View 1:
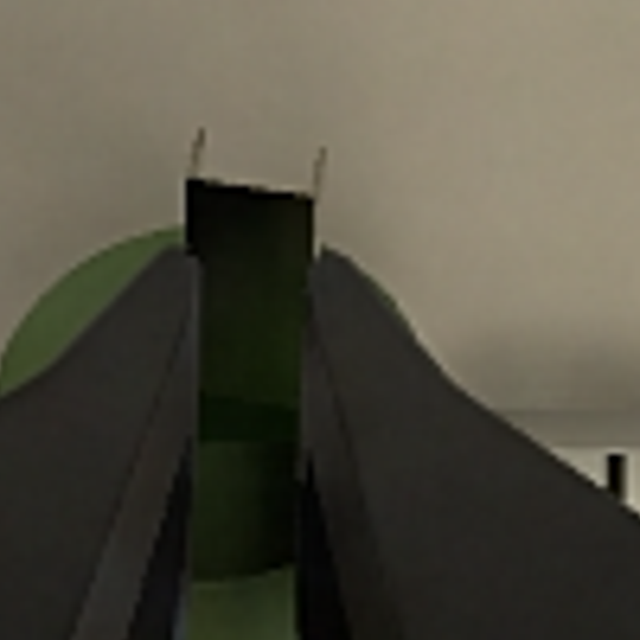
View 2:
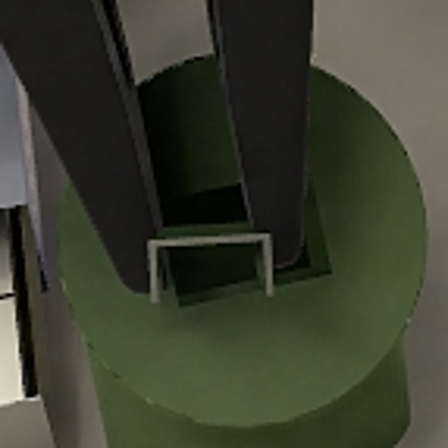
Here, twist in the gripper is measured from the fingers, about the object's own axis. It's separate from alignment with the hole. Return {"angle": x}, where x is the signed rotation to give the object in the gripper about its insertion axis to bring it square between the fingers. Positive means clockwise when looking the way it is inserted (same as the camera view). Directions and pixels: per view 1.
{"angle": -9}
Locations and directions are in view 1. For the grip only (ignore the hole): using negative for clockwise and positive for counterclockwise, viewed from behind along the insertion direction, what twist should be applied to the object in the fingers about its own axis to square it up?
9°
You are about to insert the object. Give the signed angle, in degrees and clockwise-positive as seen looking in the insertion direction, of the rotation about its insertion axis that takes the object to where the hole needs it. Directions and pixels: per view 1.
-9°
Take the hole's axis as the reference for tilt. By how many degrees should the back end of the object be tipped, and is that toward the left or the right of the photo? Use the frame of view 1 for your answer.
4°, toward the left.
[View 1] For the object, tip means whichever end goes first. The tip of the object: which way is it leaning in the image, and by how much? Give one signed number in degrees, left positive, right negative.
4°
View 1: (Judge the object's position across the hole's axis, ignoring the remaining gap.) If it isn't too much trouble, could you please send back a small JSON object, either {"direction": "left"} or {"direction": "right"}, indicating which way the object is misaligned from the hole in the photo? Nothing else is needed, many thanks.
{"direction": "right"}
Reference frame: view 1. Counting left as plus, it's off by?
-3.3 mm
